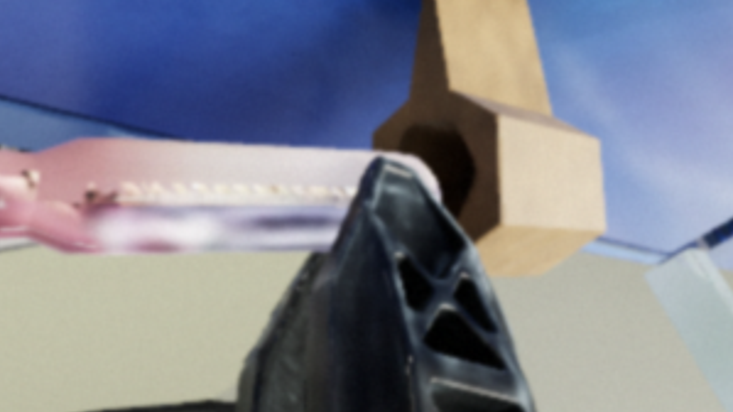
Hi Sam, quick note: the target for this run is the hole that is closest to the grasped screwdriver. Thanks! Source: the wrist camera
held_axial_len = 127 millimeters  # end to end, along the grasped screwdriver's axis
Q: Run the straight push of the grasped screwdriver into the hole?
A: No. Swing the grasped screwdriver's rear end 3 deg up in the image and 8 deg towards the camera, pivoting on its leading end. Move the grasped screwdriver 5.3 mm up in the image. Then slide it straight in.
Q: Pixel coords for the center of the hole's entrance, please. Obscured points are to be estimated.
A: [429, 173]
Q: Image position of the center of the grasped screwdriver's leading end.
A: [421, 201]
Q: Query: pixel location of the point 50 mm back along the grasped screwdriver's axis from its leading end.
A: [157, 196]
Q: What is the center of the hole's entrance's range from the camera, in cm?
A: 13.1 cm
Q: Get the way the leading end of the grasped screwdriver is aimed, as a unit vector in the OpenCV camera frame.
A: [0.82, 0.15, 0.56]
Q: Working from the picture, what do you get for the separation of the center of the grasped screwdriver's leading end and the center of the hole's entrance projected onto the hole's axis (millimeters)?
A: 1.6 mm
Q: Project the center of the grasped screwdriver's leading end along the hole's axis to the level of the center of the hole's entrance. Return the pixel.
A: [427, 201]
